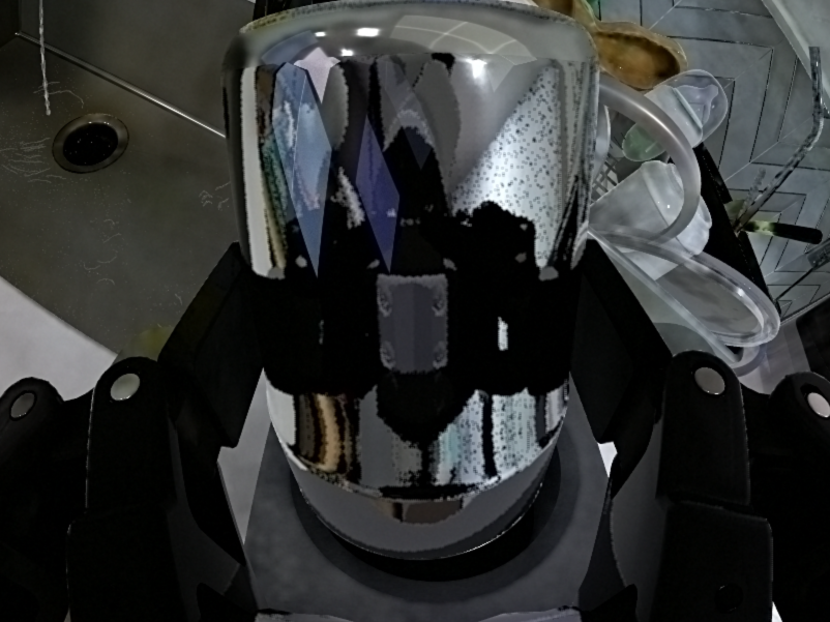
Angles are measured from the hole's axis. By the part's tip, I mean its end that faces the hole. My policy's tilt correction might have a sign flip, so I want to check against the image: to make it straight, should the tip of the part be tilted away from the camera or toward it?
The tip should be tilted away from the camera.
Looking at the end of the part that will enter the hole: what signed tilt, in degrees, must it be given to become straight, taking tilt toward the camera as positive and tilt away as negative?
-5°
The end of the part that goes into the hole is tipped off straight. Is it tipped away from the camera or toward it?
toward
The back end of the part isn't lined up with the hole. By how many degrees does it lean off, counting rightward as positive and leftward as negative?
-2°
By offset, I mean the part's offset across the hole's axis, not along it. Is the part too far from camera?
Yes
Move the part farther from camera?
No
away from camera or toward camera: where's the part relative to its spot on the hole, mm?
away from camera, 1 mm
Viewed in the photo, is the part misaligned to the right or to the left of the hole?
Left
